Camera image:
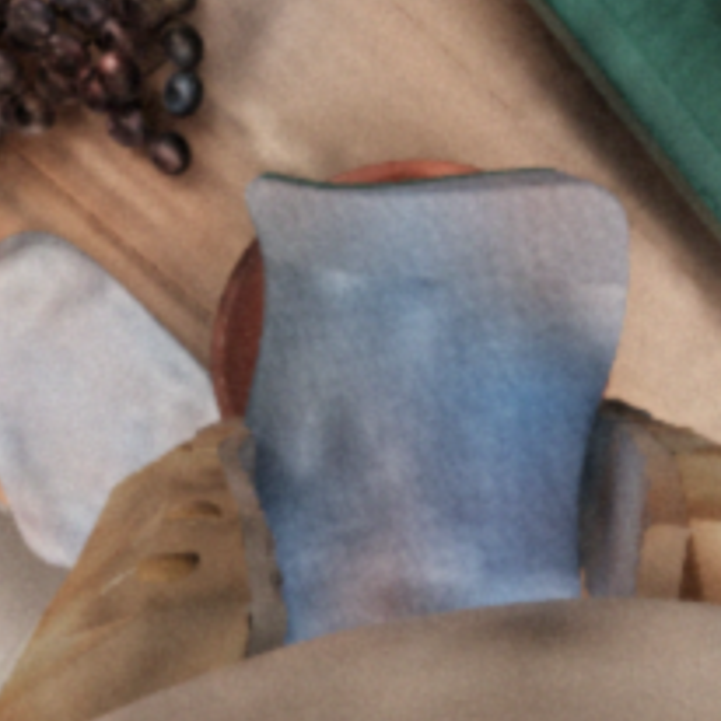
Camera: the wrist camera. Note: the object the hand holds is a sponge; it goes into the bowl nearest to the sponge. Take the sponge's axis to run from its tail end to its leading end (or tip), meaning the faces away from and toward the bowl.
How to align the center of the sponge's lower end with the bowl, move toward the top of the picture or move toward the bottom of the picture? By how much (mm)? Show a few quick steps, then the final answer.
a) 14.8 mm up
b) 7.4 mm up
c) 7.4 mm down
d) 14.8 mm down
Leading end at (417, 438), bowl at (406, 363)
Gap along the axis ≈ 124.3 mm
Pushed straight in, it lands at (404, 325)
Its miss has a component of 38.5 px toward the top of the picture
Scale that way ≈ 2.6 px/mm
Offset = 38.5 / 2.6 = 14.8 mm
Answer: d
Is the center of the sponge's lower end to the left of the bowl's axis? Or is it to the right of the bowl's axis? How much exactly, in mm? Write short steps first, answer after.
Leading end at (417, 438), bowl at (406, 363)
Gap along the axis ≈ 124.3 mm
Pushed straight in, it lands at (404, 325)
Its miss has a component of 3.2 px left
Scale that way ≈ 2.69 px/mm
Offset = 3.2 / 2.69 = 1.2 mm
Answer: 1.2 mm left
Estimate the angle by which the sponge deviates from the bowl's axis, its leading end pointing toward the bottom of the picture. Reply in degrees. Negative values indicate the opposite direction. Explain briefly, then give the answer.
Leading end at (417, 438)
30 mm back along its center line: (420, 500)
If it were straight, that would be at (423, 491)
The difference has a component of 8.5 px toward the bottom of the picture
At about 4.92 px/mm, that's 8.5 / 4.92 = 1.7 mm
Its tail end leans asin(1.7 / 30) = 3° that way, so its leading end points toward the top of the picture
Answer: -3
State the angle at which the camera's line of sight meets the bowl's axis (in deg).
15
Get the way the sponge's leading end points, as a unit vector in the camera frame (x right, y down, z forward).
[0.09, -0.29, 0.95]
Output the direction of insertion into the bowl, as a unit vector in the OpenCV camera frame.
[0.08, -0.24, 0.97]
